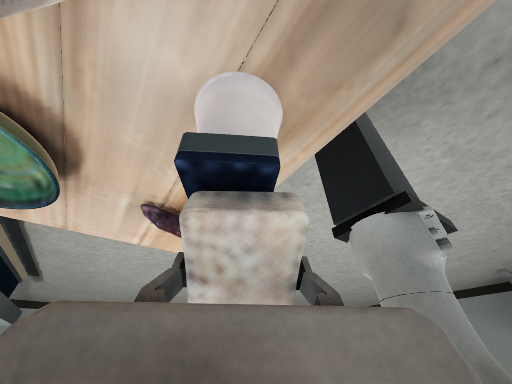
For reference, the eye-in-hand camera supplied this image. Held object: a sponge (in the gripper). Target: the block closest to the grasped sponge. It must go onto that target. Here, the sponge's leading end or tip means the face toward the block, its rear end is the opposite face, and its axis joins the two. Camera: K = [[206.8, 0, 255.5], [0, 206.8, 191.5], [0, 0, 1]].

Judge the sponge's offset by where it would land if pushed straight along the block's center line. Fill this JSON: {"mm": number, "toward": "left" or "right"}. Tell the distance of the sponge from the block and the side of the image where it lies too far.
{"mm": 10.3, "toward": "right"}
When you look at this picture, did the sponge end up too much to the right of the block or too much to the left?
right
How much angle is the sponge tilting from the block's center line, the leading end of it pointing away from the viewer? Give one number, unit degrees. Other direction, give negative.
27
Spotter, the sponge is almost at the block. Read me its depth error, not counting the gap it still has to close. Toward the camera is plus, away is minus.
-9.8 mm
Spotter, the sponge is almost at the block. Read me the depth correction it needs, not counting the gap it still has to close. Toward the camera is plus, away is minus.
+9.8 mm
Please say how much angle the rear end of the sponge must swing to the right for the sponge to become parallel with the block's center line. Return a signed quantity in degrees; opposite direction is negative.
1
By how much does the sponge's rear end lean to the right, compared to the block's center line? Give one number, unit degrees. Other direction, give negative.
-1
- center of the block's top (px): [231, 219]
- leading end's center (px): [242, 259]
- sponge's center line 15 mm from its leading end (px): [242, 274]
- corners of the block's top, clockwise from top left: [172, 160], [281, 163], [262, 250], [203, 249]
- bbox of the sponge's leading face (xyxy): [191, 190, 300, 309]
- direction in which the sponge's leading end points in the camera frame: [-0.04, -0.43, 0.90]
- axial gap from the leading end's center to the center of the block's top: 0.0295 m
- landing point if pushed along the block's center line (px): [243, 225]
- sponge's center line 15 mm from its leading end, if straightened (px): [242, 279]
